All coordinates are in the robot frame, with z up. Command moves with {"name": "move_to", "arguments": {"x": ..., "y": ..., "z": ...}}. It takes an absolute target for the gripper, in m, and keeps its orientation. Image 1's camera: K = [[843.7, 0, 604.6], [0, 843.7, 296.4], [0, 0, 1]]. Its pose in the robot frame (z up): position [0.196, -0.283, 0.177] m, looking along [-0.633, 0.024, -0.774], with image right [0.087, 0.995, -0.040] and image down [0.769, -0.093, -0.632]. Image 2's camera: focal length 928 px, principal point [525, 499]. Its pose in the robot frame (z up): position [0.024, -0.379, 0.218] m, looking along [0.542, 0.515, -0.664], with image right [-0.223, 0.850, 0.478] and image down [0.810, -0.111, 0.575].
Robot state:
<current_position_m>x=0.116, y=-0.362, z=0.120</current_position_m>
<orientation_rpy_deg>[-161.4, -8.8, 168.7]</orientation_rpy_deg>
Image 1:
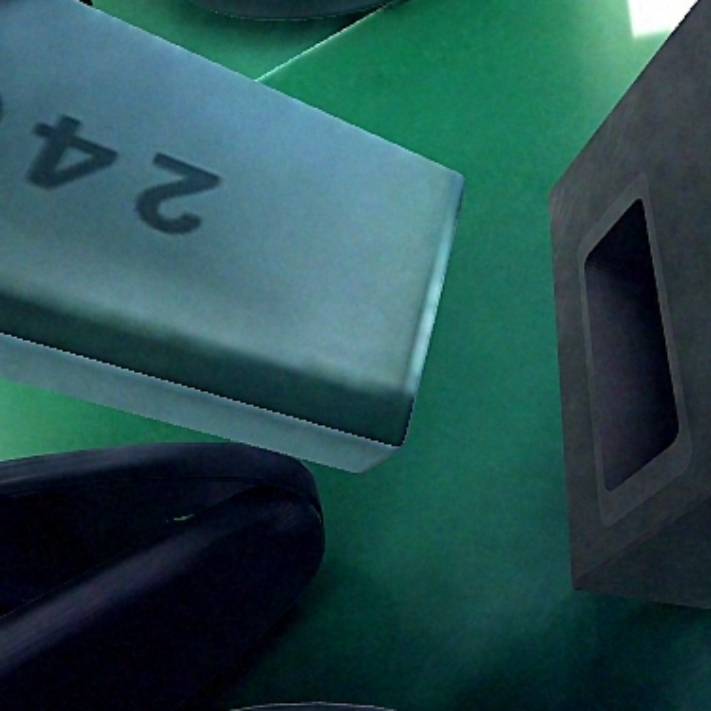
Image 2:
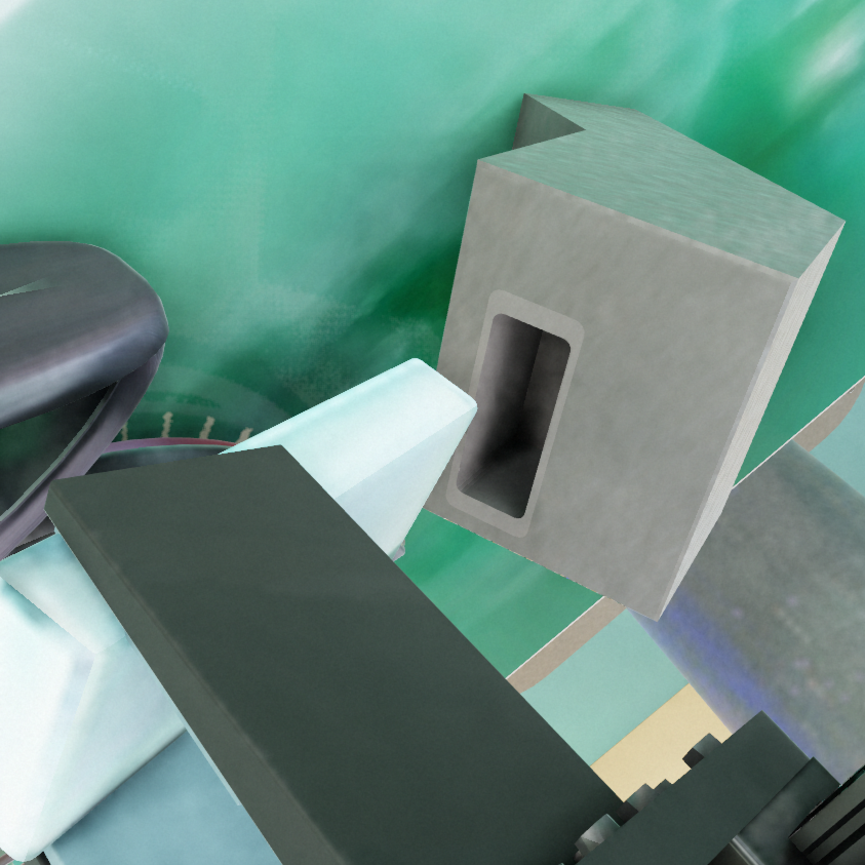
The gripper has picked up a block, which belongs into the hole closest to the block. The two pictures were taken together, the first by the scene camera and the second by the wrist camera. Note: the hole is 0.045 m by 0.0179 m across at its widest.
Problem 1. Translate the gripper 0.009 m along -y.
{"name": "move_to", "arguments": {"x": 0.116, "y": -0.371, "z": 0.120}}
